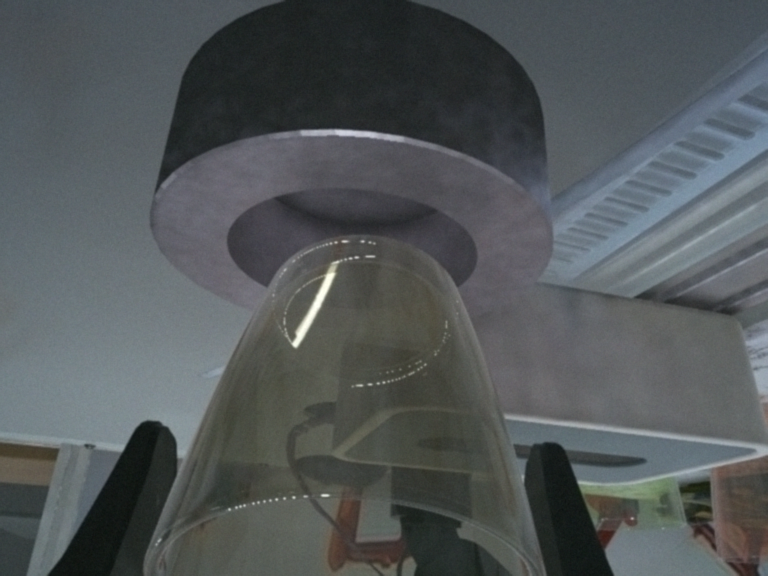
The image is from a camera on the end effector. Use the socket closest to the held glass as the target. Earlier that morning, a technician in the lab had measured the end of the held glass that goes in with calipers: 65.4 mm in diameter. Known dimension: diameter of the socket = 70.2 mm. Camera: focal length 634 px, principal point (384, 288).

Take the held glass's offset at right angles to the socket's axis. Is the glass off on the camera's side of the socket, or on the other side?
the other side
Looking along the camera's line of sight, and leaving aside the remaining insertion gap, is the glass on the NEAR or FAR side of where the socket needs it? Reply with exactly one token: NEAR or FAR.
FAR
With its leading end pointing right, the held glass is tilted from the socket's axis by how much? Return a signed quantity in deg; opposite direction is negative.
1
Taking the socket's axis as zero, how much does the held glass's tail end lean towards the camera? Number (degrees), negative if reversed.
24
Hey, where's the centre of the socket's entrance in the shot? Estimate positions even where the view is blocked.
(352, 259)
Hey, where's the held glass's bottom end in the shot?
(364, 311)
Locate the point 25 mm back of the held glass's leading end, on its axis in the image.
(359, 378)
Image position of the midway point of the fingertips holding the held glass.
(354, 469)
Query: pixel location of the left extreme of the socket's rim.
(228, 250)
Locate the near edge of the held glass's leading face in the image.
(370, 232)
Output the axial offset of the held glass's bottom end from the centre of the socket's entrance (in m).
0.0139
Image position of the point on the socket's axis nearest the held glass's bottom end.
(349, 304)
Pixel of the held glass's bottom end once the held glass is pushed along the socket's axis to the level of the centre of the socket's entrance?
(366, 267)
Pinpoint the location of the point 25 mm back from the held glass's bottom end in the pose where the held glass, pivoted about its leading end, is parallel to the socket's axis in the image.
(358, 398)
